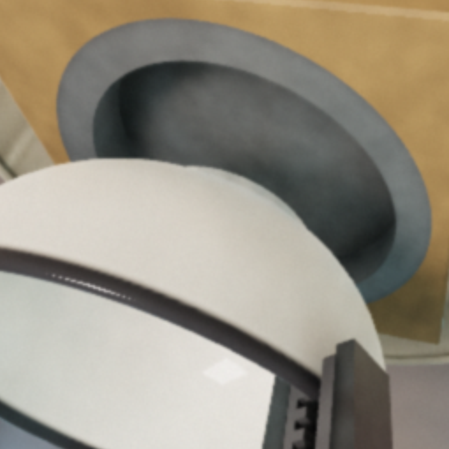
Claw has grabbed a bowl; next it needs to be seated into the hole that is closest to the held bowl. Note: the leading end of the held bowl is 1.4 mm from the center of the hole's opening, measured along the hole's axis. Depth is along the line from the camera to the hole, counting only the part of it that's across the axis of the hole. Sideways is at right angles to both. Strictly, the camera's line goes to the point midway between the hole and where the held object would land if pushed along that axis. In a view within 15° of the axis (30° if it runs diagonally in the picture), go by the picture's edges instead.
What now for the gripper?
Move the bowl 13.0 mm towards the camera. Then push it straight in.
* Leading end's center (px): (231, 232)
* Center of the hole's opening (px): (244, 201)
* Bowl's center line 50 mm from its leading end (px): (157, 389)
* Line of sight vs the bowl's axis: 55°
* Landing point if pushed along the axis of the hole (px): (233, 228)
